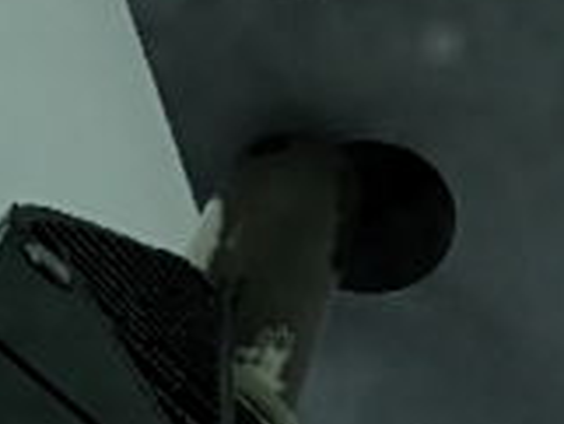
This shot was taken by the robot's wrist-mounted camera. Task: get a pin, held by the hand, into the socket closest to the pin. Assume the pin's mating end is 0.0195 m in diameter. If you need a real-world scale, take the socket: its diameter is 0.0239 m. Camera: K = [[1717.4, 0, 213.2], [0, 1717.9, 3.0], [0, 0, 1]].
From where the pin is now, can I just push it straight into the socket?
Not yet. Swing the pin's rear end 7° right, pivoting on its leading end. Move the pin 0.0105 m right and 0.0031 m away from the camera. Then slide it straight in.
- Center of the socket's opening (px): (368, 218)
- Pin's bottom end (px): (292, 195)
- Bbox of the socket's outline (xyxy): [281, 140, 456, 293]
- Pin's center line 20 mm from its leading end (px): (262, 266)
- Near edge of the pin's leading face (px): (299, 130)
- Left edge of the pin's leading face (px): (223, 183)
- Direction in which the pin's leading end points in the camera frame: [0.23, -0.34, 0.91]
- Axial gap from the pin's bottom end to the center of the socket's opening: 0.0017 m
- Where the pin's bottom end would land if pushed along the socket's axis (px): (293, 189)
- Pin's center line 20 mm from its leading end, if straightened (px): (281, 272)
